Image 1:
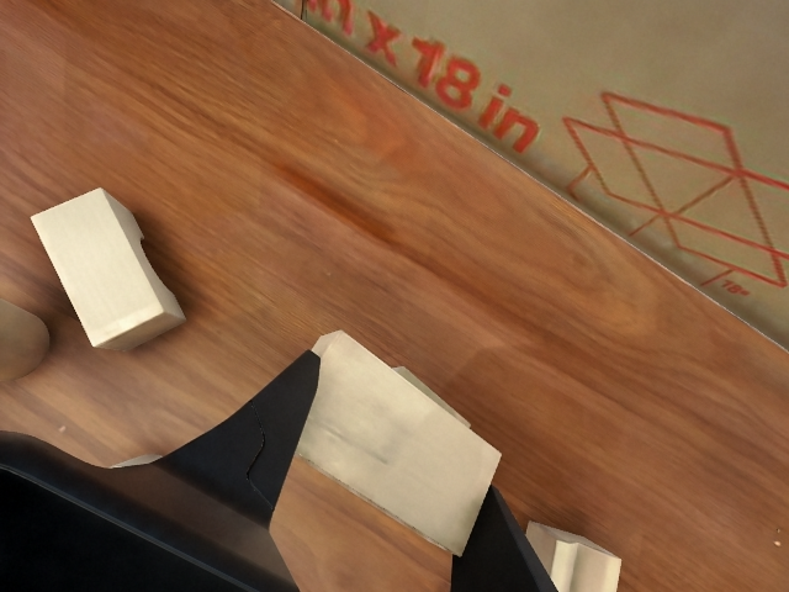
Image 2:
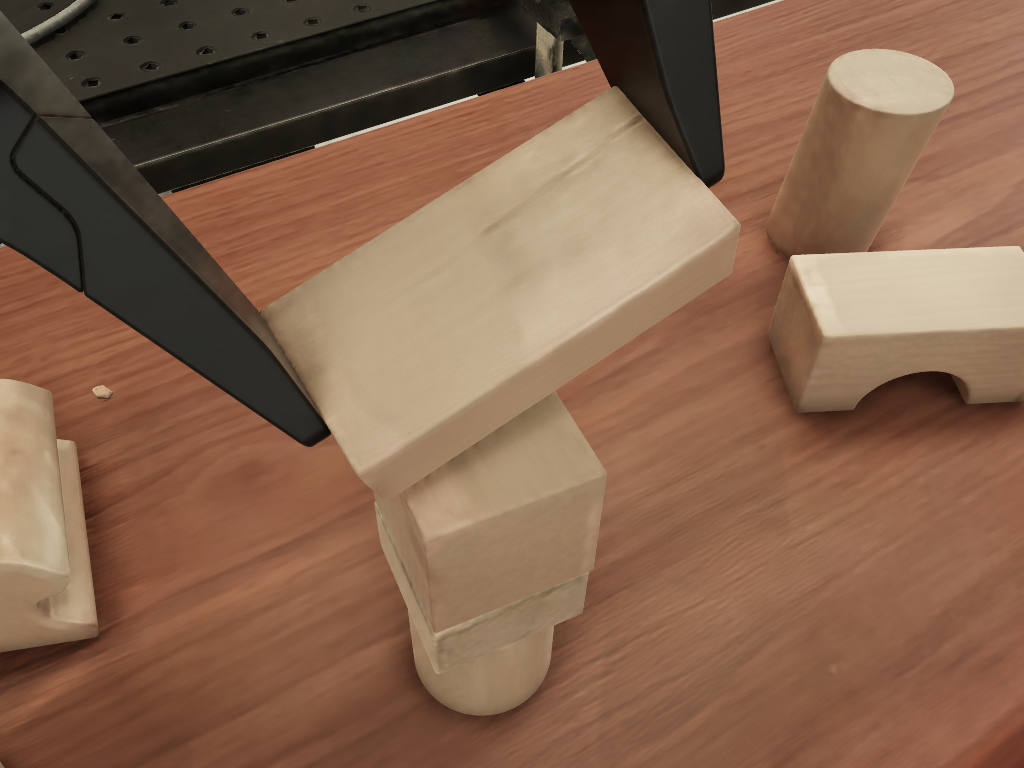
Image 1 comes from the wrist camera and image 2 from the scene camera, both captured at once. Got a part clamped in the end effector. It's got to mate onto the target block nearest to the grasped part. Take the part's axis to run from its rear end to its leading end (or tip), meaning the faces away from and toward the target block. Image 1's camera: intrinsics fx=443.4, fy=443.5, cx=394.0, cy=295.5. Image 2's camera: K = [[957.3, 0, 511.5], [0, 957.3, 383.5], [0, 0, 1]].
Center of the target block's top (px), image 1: (408, 431)
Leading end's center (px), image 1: (376, 441)
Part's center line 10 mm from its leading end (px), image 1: (394, 445)
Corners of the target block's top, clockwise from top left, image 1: (400, 364), (472, 424), (416, 502), (340, 439)
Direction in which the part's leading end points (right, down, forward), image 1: [-0.49, 0.18, 0.85]
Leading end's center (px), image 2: (508, 312)
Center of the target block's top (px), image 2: (479, 432)
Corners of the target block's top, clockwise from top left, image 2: (354, 397), (525, 339), (613, 469), (425, 543)
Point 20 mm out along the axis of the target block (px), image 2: (478, 342)
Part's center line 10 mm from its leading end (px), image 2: (498, 282)
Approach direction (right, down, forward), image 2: [-0.01, 0.66, 0.75]
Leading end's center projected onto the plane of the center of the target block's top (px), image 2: (507, 381)
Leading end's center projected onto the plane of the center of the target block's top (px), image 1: (372, 434)

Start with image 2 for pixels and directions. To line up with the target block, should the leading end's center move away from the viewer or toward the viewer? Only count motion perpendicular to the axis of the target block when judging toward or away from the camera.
Toward

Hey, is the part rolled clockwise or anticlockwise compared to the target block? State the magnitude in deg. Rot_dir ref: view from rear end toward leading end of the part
5.9 degrees anticlockwise

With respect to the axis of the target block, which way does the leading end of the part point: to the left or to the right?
Right

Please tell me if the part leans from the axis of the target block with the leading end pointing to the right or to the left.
Right

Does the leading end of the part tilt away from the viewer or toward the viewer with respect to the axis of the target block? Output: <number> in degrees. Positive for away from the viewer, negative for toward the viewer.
20.6

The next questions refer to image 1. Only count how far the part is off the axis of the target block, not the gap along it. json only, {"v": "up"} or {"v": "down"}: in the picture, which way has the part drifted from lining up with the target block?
{"v": "down"}
